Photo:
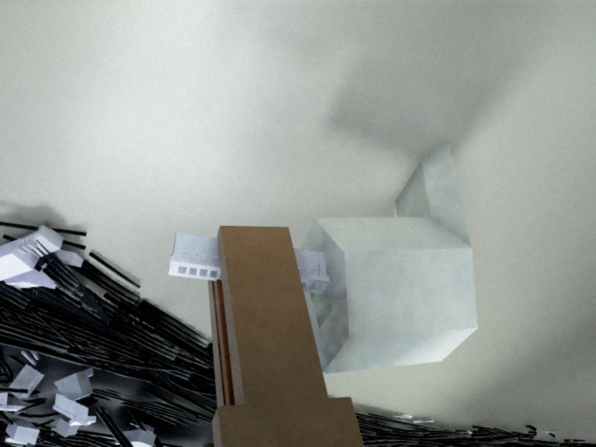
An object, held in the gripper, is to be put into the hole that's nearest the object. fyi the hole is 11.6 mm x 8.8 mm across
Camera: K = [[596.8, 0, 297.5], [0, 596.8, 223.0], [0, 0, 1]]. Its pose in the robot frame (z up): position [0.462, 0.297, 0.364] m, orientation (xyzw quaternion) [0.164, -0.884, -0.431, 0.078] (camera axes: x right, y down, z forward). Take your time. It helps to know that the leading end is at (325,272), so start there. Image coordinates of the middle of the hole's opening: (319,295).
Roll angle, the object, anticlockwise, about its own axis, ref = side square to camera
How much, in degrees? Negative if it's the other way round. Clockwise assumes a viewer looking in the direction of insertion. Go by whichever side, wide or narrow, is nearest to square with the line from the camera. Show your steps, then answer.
Across its leading end, its midline runs from (324,257) to (326,288)
Square to the camera, that would run from (327,253) to (323,290)
So it's rolled about 36° anticlockwise
Answer: 36
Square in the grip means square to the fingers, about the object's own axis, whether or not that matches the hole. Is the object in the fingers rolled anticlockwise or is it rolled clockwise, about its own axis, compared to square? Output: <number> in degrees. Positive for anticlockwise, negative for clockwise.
1
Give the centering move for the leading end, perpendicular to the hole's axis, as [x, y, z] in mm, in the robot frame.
[-0.9, 6.8, 1.3]
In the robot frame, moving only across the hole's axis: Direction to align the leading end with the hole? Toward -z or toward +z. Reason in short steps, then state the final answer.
Move toward the bottom of the picture ≈ 4.6 mm, along [-0.24, 0.48, 0.84]
Move further from the camera ≈ 5.3 mm, along [0.04, 0.87, -0.48]
z: 4.6 × 0.84 + 5.3 × -0.48 = 1.3 mm
Answer: +z
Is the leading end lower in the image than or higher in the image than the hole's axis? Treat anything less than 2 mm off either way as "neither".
higher
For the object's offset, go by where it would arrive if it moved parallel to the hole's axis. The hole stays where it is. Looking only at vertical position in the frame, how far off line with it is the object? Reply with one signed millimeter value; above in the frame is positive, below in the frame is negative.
+4.6 mm
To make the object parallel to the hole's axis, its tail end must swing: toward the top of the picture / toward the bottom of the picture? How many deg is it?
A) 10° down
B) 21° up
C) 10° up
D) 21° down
A
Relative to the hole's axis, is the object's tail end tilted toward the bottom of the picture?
no
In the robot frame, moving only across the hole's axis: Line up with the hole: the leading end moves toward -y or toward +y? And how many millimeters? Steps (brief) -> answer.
Move toward the bottom of the picture ≈ 4.6 mm, along [-0.24, 0.48, 0.84]
Move further from the camera ≈ 5.3 mm, along [0.04, 0.87, -0.48]
y: 4.6 × 0.48 + 5.3 × 0.87 = 6.8 mm
Answer: 6.8 mm +y
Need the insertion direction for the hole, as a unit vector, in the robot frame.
[-0.97, -0.09, -0.23]
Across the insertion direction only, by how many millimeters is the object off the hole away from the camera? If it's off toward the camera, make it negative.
-5.3 mm
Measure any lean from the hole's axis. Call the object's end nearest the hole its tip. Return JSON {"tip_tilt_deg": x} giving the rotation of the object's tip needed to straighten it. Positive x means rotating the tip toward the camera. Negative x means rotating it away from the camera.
{"tip_tilt_deg": -7}
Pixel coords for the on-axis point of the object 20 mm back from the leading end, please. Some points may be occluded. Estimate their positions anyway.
(228,259)
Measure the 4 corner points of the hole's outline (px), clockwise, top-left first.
(318,260), (332,309), (319,329), (307,282)
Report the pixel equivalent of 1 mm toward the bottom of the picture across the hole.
4.8
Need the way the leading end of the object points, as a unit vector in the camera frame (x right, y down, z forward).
[0.97, 0.14, 0.21]
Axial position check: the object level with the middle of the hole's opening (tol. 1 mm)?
yes
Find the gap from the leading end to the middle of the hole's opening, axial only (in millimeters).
0.5
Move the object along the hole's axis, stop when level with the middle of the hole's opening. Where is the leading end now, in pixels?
(327,272)
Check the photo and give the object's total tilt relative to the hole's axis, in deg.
12
